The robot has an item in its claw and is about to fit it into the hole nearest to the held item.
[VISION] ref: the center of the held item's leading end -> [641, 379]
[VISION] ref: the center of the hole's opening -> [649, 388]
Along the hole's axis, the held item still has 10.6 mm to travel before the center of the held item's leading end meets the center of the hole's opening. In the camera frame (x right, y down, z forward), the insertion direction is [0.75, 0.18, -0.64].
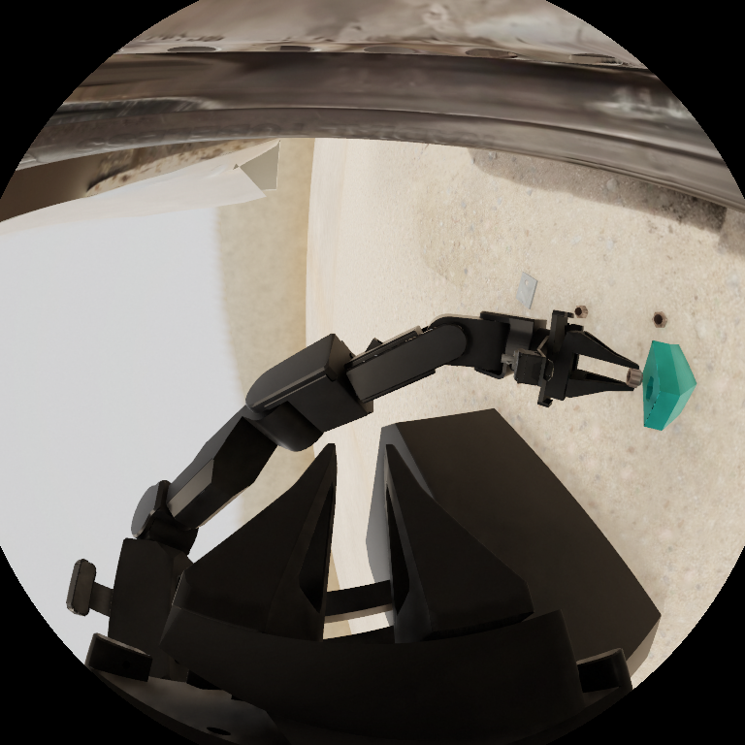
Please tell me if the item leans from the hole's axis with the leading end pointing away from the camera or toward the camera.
Away
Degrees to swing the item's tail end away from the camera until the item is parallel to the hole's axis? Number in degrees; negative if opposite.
5.3
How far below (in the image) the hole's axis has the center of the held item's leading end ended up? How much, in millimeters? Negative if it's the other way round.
-8
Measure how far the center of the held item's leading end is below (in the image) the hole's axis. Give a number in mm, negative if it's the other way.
-8
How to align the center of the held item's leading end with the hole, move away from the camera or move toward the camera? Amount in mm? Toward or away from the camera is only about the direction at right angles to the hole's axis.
Unclear from this view: somewhere between 12 mm toward and 6 mm away. I'd look again from closer, or from another side.
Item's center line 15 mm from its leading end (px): [629, 376]
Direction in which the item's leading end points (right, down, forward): [0.80, 0.19, -0.56]
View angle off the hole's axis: 74.2°
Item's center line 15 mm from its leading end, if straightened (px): [628, 376]
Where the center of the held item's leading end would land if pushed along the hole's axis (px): [649, 381]
